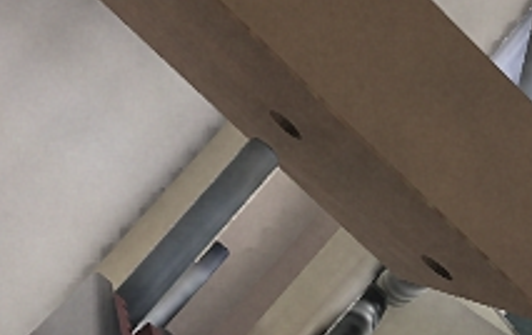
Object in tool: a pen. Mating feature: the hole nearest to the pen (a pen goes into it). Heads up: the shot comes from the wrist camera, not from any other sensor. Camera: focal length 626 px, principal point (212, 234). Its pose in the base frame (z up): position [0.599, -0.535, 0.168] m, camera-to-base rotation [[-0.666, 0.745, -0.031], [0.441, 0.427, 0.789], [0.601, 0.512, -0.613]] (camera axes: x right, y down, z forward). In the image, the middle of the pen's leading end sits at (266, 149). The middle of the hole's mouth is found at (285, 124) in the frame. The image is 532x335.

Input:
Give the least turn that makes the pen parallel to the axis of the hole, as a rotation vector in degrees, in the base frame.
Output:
[0, 3, 3]
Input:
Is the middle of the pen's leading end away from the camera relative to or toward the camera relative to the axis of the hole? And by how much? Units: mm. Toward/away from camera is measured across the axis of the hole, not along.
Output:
Toward, 0.3 mm
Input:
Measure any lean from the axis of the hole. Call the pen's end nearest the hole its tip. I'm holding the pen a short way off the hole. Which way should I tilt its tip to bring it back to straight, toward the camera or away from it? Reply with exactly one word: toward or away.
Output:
toward
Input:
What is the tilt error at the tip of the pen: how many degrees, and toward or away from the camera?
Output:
4.7° away from the camera
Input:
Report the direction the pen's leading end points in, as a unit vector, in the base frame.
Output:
[-1.00, 0.06, -0.06]
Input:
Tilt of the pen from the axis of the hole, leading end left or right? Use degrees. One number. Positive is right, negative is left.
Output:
-0.4
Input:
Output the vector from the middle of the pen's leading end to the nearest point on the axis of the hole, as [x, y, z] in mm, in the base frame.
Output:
[0.0, 0.0, -0.5]
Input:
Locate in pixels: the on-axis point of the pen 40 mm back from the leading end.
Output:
(132, 301)
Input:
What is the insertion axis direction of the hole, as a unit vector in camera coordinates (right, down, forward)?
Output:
[0.67, -0.75, 0.03]
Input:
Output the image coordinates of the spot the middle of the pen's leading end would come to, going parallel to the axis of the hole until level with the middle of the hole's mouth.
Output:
(287, 126)
